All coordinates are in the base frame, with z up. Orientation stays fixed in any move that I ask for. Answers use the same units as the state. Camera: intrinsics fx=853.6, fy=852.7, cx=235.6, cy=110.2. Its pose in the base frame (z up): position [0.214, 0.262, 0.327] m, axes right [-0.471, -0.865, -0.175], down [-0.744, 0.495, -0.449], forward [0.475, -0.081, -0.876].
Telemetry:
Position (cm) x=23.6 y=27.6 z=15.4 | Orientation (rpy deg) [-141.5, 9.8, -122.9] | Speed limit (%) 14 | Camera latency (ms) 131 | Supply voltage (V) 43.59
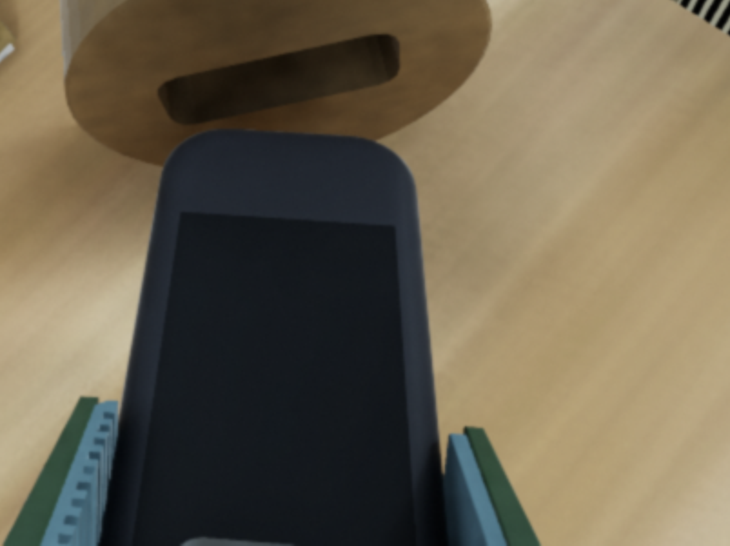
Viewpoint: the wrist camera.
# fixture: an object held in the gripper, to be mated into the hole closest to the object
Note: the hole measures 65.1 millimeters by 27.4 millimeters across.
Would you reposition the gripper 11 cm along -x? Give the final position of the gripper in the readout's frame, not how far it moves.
x=12.6 y=27.6 z=15.4
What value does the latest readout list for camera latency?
131 ms
